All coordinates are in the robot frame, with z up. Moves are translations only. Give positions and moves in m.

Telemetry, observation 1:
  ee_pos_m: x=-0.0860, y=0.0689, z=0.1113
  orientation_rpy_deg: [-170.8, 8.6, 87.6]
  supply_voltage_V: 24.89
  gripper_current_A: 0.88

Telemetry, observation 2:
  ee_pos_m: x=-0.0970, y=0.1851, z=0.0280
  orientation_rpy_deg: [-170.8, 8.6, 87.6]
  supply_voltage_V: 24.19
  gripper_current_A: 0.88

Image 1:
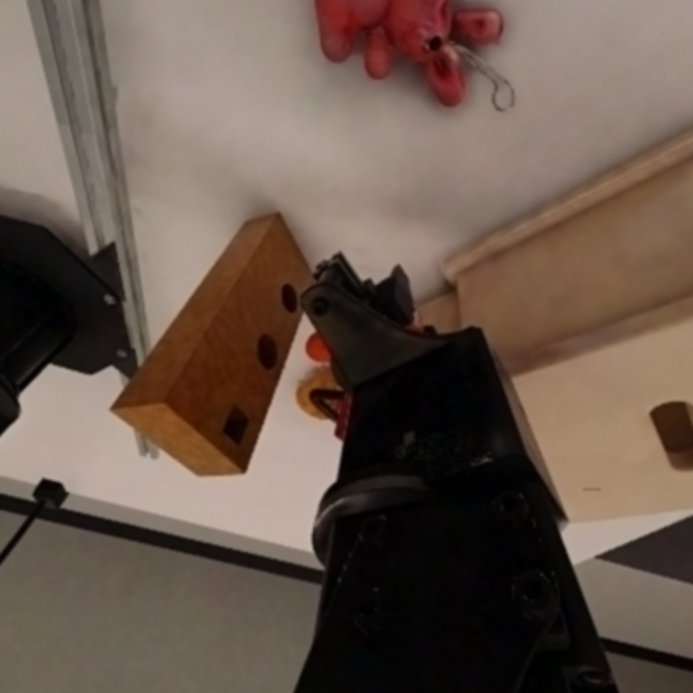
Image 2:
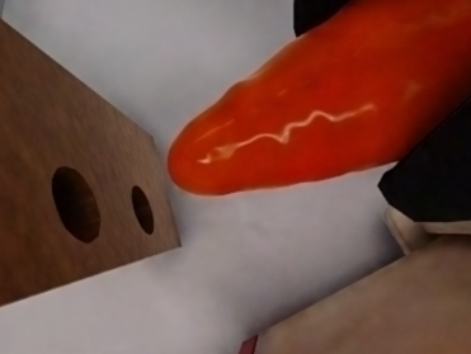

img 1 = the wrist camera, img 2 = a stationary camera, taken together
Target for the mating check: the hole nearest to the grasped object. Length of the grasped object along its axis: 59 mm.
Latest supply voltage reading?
24.19 V
